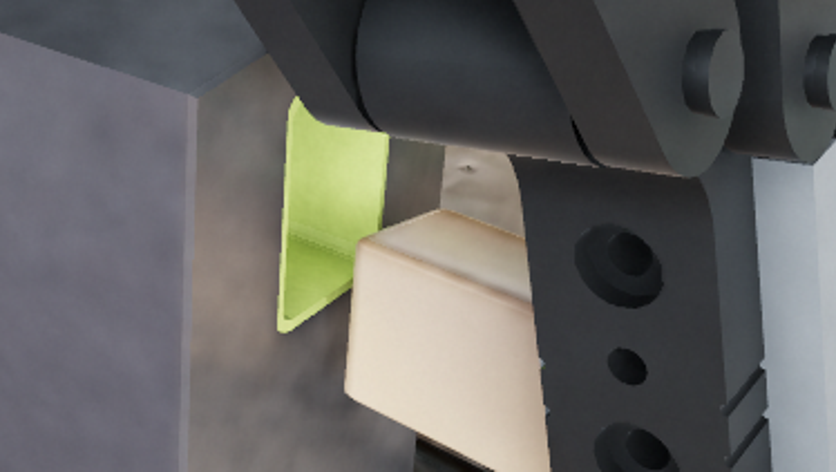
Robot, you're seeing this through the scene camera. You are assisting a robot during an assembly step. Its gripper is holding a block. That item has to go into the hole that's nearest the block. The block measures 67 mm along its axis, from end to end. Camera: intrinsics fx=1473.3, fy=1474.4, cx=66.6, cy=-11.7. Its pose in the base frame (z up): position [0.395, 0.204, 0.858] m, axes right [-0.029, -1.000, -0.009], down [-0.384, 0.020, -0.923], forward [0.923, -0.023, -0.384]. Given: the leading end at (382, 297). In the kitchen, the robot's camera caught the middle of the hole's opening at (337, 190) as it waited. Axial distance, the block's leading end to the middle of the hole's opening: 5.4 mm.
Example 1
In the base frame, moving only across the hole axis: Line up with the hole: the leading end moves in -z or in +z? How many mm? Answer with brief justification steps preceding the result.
Move down in the image ≈ -8.4 mm, along [-0.44, 0.36, -0.82]
Move away from the camera ≈ -6.5 mm, along [0.63, -0.53, -0.57]
z: -8.4 × -0.82 + -6.5 × -0.57 = 10.6 mm
Answer: +z, 10.6 mm
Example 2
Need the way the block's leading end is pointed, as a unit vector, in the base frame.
[0.72, 0.70, -0.01]
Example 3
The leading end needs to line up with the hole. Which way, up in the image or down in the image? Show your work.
Leading end at (382, 297), hole at (337, 190)
Gap along the axis ≈ 5.4 mm
Pushed straight in, it lands at (334, 278)
Its miss has a component of 84.3 px down in the image
Scale that way ≈ 10.01 px/mm
Offset = 84.3 / 10.01 = 8.4 mm
Answer: Up
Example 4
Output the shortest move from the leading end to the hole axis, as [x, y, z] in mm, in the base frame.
[-0.4, 0.4, 10.6]
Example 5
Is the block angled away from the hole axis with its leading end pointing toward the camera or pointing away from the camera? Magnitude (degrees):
Away, 5°
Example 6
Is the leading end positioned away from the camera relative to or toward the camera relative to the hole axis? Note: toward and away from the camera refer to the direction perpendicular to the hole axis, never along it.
Away
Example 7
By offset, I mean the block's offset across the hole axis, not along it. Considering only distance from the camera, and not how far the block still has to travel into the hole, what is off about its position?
It is too far from the camera
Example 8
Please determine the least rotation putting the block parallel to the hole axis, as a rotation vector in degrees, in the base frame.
[0, 0, 6]
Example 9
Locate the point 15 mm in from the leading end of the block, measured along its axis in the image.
(520, 359)
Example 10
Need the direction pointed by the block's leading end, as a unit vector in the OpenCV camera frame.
[-0.72, -0.25, 0.65]
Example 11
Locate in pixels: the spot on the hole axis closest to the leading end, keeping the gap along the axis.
(387, 207)
